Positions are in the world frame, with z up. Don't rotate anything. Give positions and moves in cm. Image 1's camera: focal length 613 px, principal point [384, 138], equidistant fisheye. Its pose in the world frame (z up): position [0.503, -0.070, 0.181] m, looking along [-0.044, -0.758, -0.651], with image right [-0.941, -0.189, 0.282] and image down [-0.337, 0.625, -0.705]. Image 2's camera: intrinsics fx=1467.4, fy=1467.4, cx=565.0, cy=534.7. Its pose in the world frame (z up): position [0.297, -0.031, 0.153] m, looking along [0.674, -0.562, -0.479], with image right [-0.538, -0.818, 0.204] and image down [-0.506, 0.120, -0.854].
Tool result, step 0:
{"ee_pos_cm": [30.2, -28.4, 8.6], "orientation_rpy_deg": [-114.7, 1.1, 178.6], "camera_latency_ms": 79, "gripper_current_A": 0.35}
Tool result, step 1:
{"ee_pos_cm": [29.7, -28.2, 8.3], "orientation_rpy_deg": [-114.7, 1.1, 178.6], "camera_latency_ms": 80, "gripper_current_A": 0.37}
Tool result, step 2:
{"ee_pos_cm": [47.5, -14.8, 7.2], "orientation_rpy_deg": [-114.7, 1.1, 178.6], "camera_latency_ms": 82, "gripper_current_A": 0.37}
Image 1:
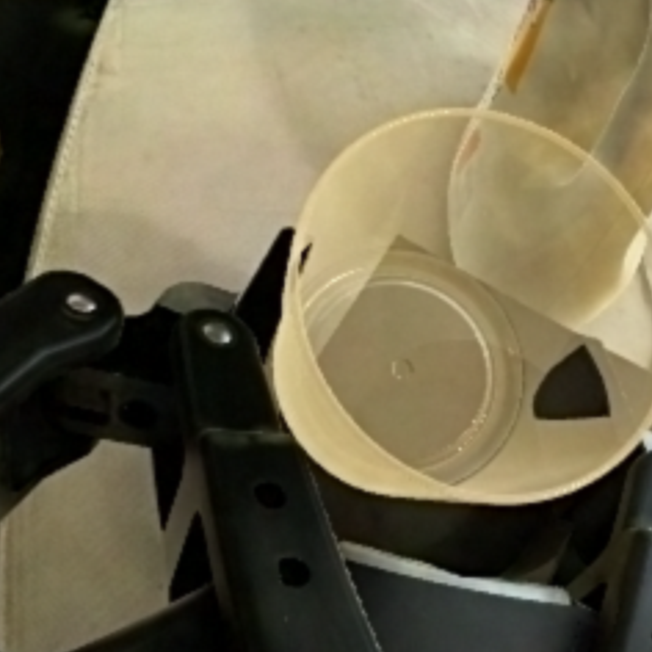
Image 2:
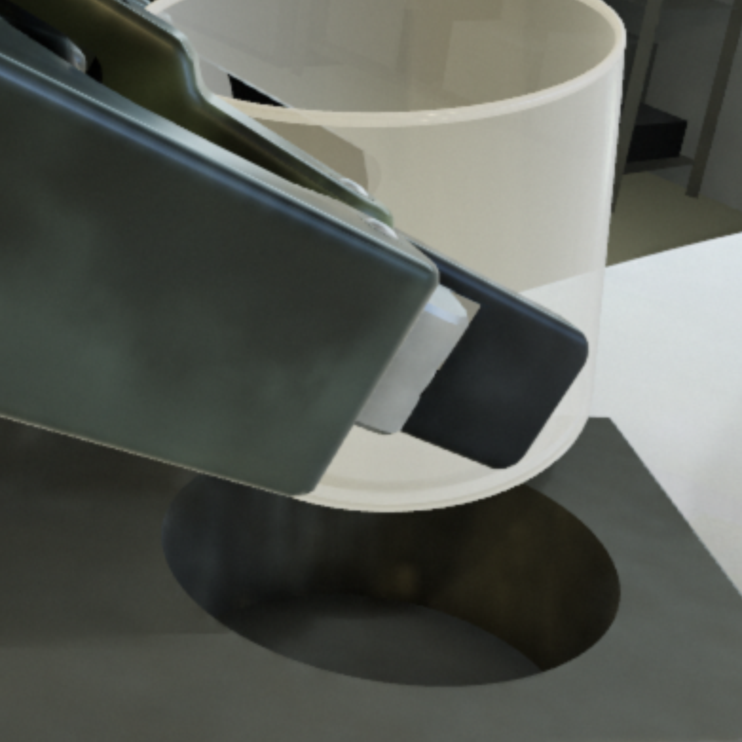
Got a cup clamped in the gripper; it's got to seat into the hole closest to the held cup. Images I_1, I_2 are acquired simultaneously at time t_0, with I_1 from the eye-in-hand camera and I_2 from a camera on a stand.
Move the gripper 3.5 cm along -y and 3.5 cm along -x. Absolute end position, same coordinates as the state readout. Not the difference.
[44.0, -18.3, 7.2]

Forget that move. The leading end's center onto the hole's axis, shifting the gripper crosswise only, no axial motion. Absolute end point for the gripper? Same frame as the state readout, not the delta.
[45.0, -13.6, 7.2]

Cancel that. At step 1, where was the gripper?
[29.7, -28.2, 8.3]
